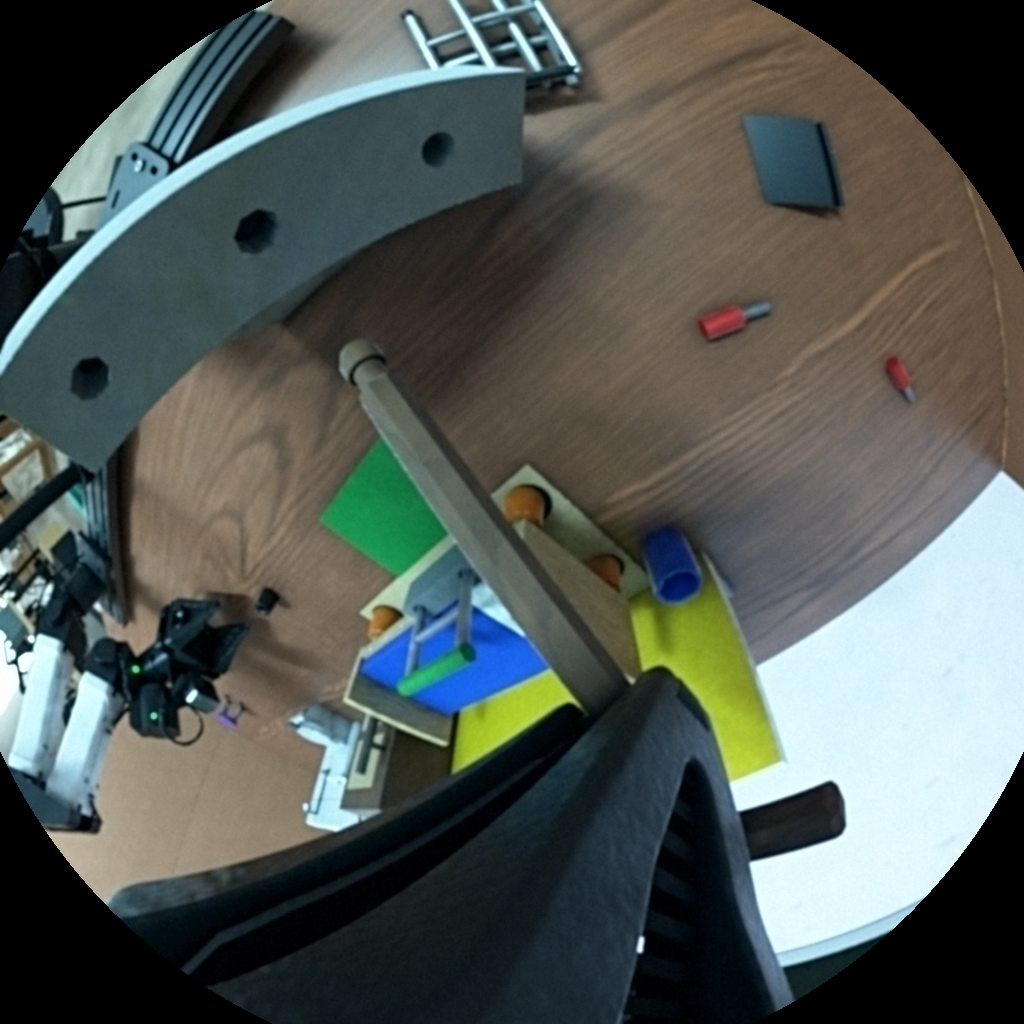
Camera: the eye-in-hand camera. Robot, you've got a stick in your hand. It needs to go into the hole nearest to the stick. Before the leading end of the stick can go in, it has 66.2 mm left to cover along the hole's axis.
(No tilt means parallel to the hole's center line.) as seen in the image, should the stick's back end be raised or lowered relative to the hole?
it should be raised.

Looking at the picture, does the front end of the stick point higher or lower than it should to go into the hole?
higher

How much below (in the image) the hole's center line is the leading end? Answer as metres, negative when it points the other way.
0.0063

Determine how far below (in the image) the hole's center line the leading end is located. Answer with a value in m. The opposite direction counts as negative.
0.0063

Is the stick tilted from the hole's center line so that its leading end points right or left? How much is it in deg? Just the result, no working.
6 degrees right
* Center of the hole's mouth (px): (257, 232)
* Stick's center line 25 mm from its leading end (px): (421, 448)
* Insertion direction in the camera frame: [-0.68, -0.70, 0.23]
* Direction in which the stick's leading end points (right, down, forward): [-0.60, -0.79, 0.14]
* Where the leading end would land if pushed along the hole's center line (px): (258, 252)
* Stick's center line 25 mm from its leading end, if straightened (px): (432, 430)
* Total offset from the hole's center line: 0.0069 m
